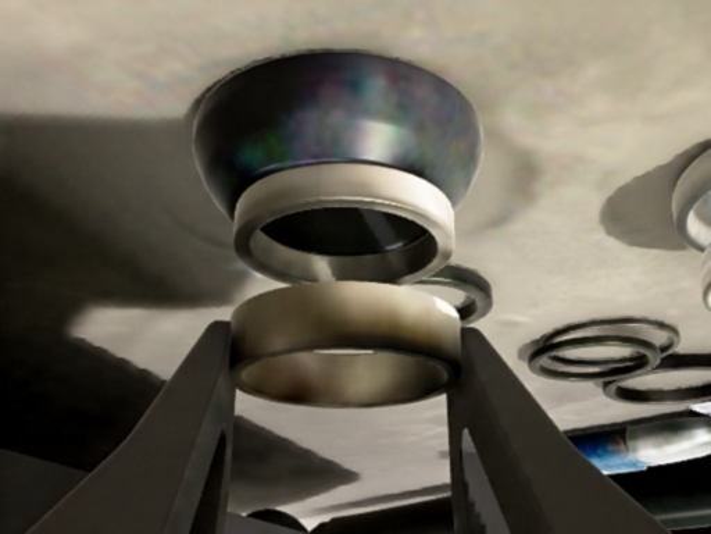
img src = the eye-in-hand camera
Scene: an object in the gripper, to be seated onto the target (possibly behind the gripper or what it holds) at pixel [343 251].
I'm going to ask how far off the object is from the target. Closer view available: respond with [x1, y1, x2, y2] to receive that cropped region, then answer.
[130, 90, 570, 530]
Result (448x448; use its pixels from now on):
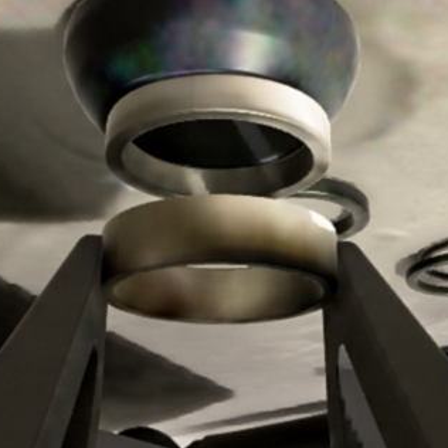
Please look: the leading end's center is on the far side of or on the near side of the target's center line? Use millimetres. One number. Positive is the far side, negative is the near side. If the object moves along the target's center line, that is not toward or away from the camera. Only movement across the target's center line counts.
-2.8
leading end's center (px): [219, 237]
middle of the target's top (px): [217, 164]
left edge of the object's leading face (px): [102, 236]
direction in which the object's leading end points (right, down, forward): [0.00, -0.92, 0.39]
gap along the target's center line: 13.2 mm
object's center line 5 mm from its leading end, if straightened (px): [218, 269]
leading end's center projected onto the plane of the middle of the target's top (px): [220, 156]
